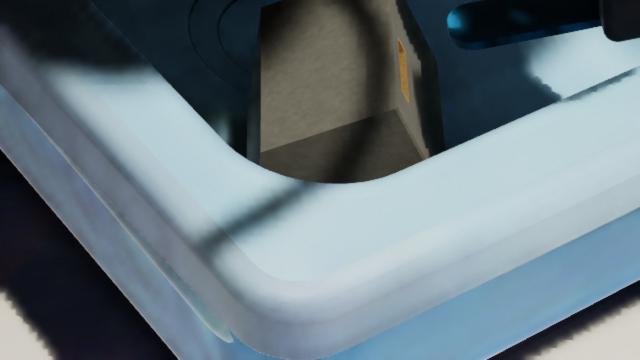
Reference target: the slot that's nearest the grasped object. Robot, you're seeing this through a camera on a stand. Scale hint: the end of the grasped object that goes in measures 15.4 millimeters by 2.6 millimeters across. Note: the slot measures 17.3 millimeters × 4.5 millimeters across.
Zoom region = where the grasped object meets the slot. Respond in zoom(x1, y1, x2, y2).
zoom(340, 0, 640, 300)
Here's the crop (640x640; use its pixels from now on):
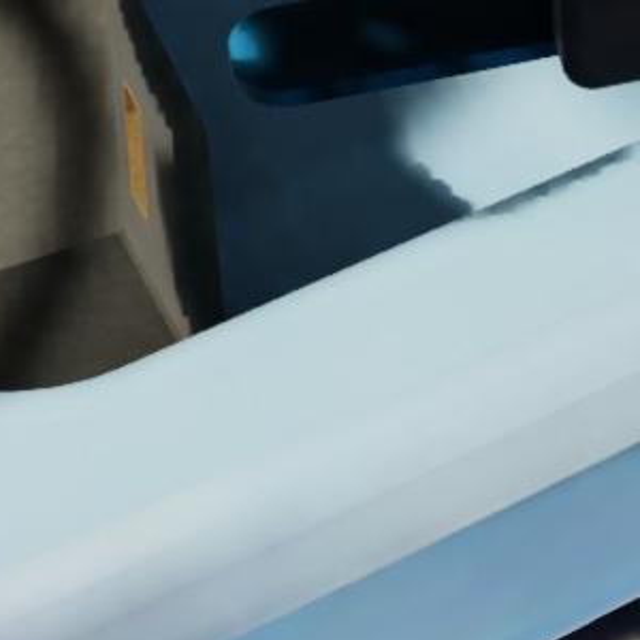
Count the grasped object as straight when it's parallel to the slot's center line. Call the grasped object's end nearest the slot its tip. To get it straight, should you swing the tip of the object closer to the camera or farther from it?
farther
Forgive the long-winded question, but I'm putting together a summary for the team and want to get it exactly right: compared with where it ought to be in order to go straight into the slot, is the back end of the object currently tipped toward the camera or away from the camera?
Away
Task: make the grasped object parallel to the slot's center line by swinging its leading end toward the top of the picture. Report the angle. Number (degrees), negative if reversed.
-8
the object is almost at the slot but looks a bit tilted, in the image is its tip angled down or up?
its tip is angled up.
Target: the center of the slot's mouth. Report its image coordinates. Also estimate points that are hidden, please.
x=135, y=148
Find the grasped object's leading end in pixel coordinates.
x=230, y=64
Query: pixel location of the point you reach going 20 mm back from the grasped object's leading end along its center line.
x=411, y=30
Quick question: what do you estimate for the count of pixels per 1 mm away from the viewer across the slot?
1.9
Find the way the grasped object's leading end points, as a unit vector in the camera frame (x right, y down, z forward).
[-0.98, 0.18, 0.05]
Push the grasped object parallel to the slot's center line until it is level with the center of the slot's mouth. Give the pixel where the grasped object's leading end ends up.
x=120, y=101
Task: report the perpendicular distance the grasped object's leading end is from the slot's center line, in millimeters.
5
